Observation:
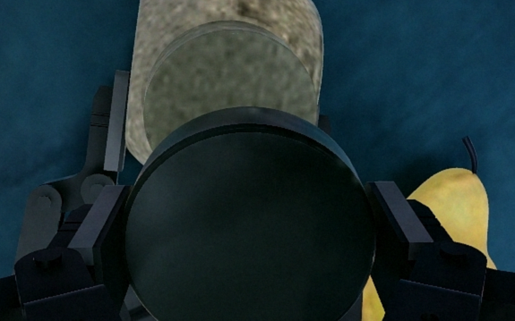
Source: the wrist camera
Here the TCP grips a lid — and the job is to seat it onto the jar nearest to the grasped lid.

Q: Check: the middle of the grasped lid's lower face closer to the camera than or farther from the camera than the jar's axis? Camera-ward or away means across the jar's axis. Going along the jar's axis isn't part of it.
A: farther
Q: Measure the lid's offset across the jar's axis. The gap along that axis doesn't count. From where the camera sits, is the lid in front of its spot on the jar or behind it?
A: behind
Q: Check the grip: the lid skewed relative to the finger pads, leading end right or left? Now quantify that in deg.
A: 0 deg
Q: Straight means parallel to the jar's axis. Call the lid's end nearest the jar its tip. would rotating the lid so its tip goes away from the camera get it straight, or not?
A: no
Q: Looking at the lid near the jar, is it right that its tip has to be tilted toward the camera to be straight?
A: Yes
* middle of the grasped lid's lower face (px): (248, 216)
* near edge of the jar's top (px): (209, 32)
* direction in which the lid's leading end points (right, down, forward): [-0.01, -0.31, 0.95]
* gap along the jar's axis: 0.0371 m
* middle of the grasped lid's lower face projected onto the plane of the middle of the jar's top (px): (234, 160)
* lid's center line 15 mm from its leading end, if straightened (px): (256, 246)
